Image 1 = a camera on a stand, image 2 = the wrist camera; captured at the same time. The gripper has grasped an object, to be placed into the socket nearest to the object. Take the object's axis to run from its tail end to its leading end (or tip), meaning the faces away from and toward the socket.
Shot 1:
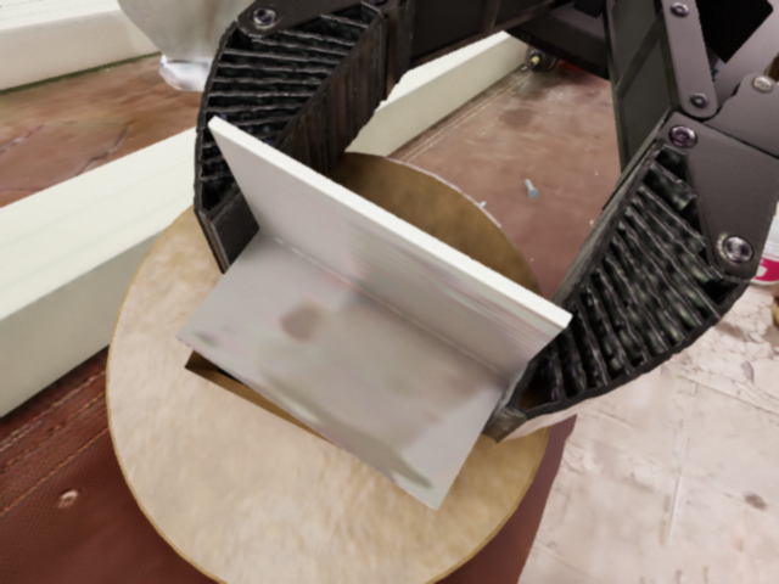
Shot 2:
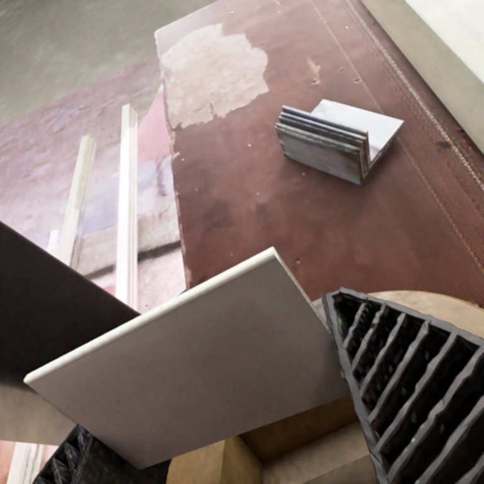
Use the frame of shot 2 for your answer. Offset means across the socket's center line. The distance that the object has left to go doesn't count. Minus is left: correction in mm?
7.5 mm
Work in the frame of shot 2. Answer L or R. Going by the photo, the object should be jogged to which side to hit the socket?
R
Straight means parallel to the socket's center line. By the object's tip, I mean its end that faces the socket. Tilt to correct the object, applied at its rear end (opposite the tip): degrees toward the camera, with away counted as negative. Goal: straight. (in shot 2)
-9°
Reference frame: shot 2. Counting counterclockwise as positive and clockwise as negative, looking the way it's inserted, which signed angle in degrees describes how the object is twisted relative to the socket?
-6°
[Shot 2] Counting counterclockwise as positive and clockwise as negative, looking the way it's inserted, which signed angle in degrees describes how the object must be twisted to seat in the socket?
6°
